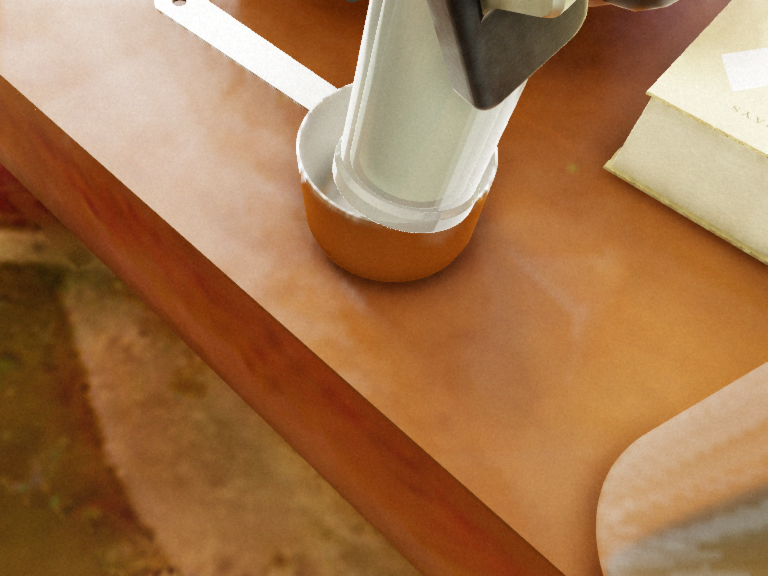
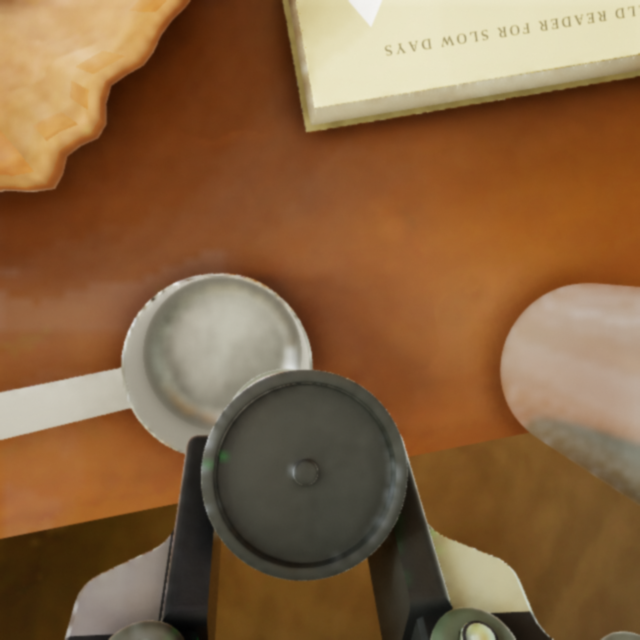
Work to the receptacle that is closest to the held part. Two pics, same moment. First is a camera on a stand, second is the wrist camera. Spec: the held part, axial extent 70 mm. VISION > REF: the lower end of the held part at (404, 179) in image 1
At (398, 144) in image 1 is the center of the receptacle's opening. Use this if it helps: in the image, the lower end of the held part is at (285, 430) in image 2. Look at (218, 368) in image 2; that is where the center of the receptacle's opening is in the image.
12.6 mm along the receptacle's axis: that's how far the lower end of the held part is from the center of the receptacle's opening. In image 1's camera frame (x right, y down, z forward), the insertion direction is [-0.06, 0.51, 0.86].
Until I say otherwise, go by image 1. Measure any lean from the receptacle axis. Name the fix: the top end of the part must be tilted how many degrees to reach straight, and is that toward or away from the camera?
8 degrees toward the camera
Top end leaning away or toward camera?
away
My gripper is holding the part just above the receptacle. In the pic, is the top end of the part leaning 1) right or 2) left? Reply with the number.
1
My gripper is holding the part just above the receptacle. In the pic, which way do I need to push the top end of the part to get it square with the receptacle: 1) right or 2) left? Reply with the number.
2
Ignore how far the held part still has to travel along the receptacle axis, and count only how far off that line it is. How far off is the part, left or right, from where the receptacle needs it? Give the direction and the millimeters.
2.6 mm right
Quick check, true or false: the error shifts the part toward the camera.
True
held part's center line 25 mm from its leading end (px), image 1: (436, 81)
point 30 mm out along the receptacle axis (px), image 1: (408, 44)
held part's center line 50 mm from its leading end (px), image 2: (297, 455)
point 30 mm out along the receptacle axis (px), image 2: (208, 392)
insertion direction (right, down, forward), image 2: [-0.10, -0.11, 0.99]
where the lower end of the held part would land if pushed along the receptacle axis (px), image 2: (283, 417)
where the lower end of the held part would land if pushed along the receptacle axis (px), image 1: (399, 214)
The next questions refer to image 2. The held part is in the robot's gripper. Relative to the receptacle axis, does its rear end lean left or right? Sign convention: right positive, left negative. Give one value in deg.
0
